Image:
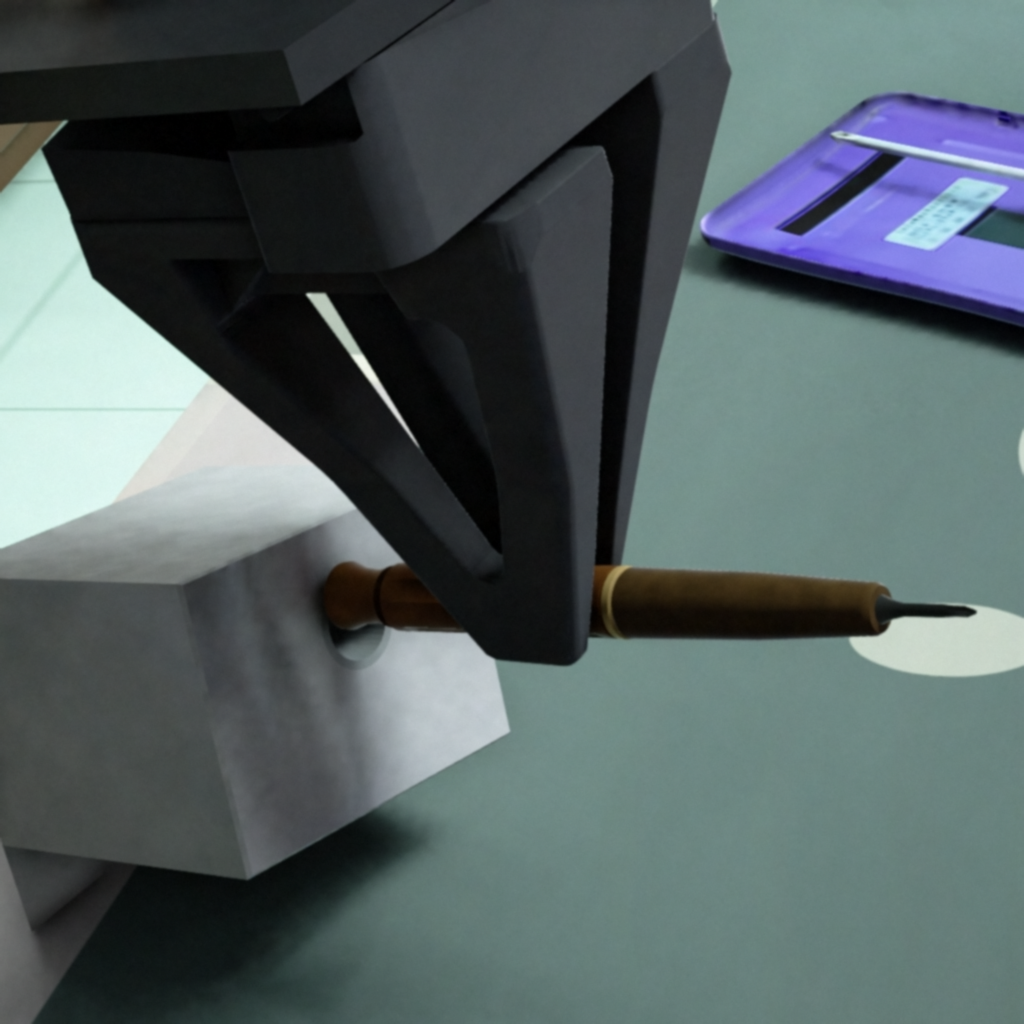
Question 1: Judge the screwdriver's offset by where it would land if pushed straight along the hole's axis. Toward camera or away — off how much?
4.2 mm toward the camera.

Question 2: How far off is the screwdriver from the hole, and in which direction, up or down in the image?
3.5 mm up

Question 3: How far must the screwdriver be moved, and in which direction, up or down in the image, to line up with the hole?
3.5 mm down

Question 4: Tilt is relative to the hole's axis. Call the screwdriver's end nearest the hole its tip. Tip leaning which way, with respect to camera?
Toward the camera.

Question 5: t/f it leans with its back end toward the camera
false
